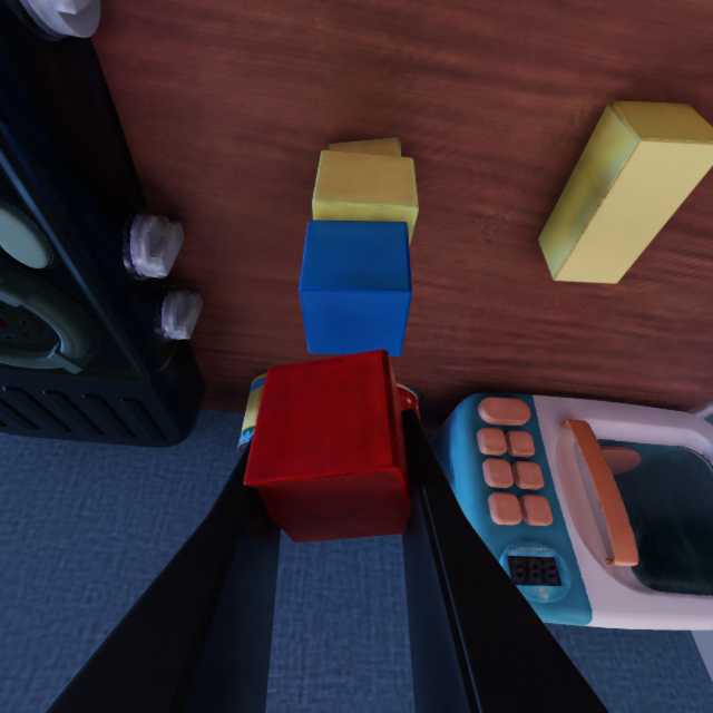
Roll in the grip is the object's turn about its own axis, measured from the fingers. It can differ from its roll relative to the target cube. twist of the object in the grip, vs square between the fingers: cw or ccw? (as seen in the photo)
ccw
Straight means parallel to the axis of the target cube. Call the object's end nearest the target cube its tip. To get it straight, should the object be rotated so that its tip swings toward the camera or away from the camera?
Toward the camera
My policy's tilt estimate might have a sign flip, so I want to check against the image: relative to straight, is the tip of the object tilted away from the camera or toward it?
The tip is tilted away from the camera.
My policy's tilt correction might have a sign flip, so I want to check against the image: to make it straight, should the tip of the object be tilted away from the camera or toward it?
The tip should be tilted toward the camera.
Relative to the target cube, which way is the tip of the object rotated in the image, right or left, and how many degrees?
Left, 2 degrees
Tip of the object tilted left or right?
Left
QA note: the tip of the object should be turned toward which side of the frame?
Right
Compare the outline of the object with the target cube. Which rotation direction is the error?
Counterclockwise
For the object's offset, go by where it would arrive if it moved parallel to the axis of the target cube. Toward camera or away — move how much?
3.2 mm toward the camera.
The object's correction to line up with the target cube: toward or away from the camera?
Toward
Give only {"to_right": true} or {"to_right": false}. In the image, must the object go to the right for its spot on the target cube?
{"to_right": true}
